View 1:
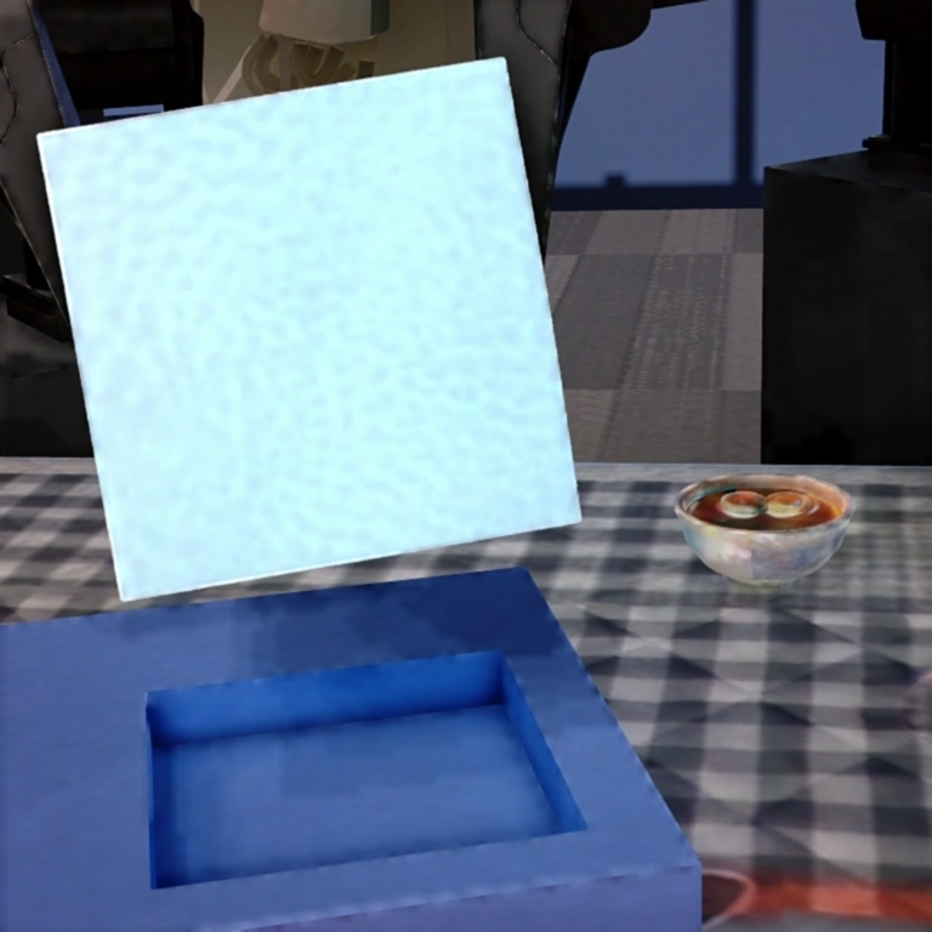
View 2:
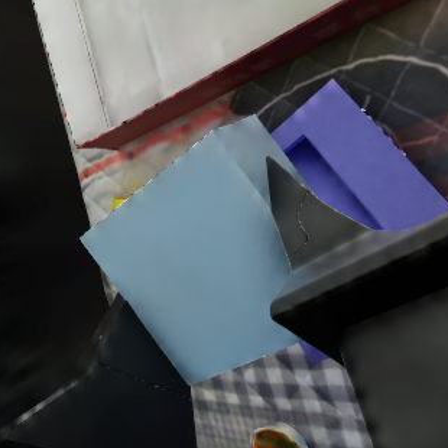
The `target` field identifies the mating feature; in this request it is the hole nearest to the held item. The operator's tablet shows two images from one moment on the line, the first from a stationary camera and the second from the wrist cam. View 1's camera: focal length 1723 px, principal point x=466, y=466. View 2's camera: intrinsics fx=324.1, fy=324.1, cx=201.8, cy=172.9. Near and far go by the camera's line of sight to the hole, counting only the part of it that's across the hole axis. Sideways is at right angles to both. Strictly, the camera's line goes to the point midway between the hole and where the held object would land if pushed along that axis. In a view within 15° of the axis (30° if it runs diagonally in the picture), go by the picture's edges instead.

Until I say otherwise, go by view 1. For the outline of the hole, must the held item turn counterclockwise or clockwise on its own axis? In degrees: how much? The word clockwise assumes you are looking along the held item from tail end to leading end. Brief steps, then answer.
Across its leading end, its midline runs from x=147, y=573 to x=556, y=502
Matched to the hole, that would run from x=146, y=575 to x=553, y=501
So it's rolled about 5° clockwise
Answer: counterclockwise, 5 degrees

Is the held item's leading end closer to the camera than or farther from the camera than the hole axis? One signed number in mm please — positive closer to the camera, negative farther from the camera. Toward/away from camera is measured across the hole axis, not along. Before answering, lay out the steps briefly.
View 1: leading end at x=353, y=537, hole at x=347, y=754
View 2: leading end at x=242, y=206, hole at x=295, y=215
Let g be the gap along the axis, d the offset away from view 1's camera, and s the offset to the right in view 1
s ≈ 3.2 mm
In view 1 it looks 30.5 mm out along the axis: 0.88 g + 0.47 d = 30.5
In view 2 it looks -15.3 mm across the axis (down is positive): 1.0 d - 0.03 s = -15.3
Solving: g = 42.8 mm, d = -15.2 mm
Answer: 15.2

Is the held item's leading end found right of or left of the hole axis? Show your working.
Leading end at x=353, y=537, hole at x=347, y=754
Gap along the axis ≈ 42.7 mm
Pushed straight in, it lands at x=371, y=800
Its miss has a component of 20.8 px right
Scale that way ≈ 6.45 px/mm
Offset = 20.8 / 6.45 = 3.2 mm
Answer: right

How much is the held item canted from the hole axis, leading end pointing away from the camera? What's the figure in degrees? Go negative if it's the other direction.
-15

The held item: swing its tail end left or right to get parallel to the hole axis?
right

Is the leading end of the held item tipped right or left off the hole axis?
right

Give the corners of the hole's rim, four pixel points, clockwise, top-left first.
x=145, y=692, x=500, y=649, x=590, y=829, x=149, y=890

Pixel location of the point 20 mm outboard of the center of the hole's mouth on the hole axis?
x=339, y=640

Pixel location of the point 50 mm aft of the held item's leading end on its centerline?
x=293, y=191

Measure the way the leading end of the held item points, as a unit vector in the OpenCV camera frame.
[0.16, 0.98, 0.07]

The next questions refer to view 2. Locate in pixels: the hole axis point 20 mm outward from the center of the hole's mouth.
x=283, y=222

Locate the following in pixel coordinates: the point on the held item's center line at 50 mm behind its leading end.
x=208, y=259

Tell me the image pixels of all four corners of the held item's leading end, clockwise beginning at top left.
x=159, y=188, x=254, y=113, x=341, y=228, x=232, y=286

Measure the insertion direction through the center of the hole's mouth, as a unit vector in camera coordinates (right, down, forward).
[0.54, -0.07, 0.84]

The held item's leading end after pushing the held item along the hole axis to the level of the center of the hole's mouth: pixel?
x=275, y=194

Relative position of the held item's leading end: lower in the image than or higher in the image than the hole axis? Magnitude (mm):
higher, 14.8 mm

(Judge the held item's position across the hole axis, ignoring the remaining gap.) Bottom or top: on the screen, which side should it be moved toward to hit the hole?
bottom

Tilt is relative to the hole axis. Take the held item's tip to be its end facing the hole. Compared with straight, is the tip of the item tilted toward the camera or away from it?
The tip is tilted 7° away from the camera.

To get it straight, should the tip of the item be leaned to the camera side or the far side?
Lean it 7° to the camera side.
